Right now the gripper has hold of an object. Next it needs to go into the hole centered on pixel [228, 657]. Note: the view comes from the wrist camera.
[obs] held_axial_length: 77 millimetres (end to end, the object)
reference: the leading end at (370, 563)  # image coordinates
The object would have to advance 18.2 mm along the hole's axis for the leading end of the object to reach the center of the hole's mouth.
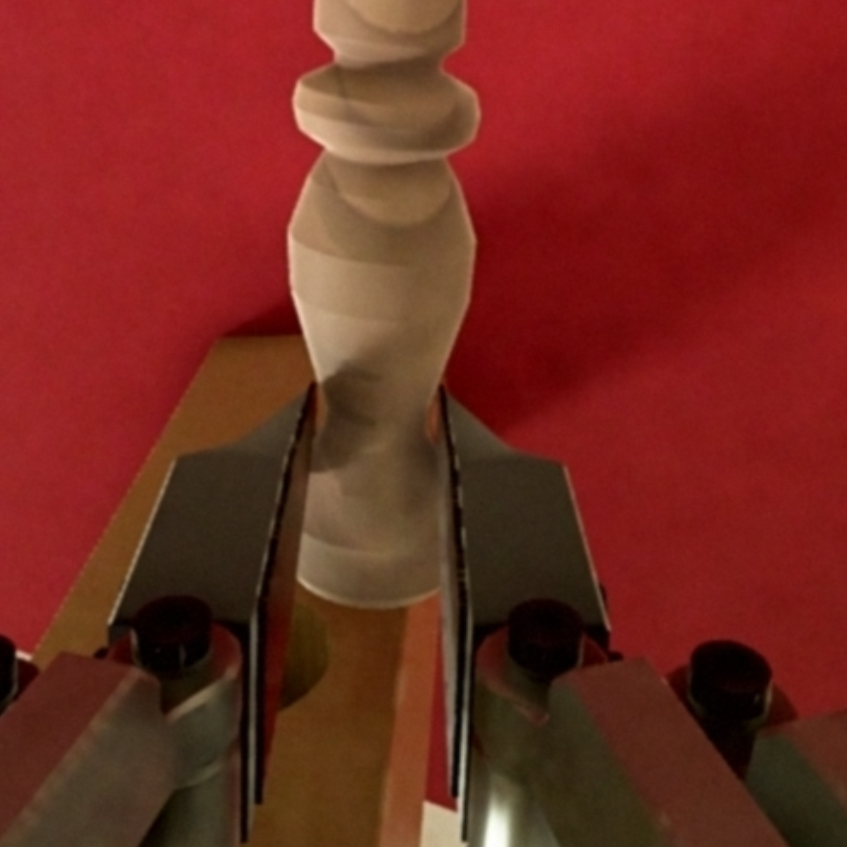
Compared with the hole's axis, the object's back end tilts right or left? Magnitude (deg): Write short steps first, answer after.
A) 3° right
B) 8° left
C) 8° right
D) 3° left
Leading end at (370, 563)
50 mm back along its center line: (402, 190)
If it were straight, that would be at (342, 190)
The difference has a component of 58.7 px right
At about 8.29 px/mm, that's 58.7 / 8.29 = 7.1 mm
Its back end leans asin(7.1 / 50) = 8° that way, so its leading end points left
Final answer: C
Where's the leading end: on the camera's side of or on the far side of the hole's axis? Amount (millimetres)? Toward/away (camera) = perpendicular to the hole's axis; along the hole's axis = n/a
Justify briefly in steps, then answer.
Leading end at (370, 563), hole at (228, 657)
Gap along the axis ≈ 18.2 mm
Pushed straight in, it lands at (379, 687)
Its miss has a component of 56.6 px towards the camera
Scale that way ≈ 5.03 px/mm
Offset = 56.6 / 5.03 = 11.3 mm
Final answer: camera's side, 11.3 mm
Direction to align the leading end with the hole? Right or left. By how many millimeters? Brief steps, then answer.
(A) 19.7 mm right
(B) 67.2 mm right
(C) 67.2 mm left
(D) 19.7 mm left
Leading end at (370, 563), hole at (228, 657)
Gap along the axis ≈ 18.2 mm
Pushed straight in, it lands at (379, 687)
Its miss has a component of 148.8 px right
Scale that way ≈ 7.55 px/mm
Offset = 148.8 / 7.55 = 19.7 mm
Final answer: D
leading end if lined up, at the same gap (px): (215, 538)
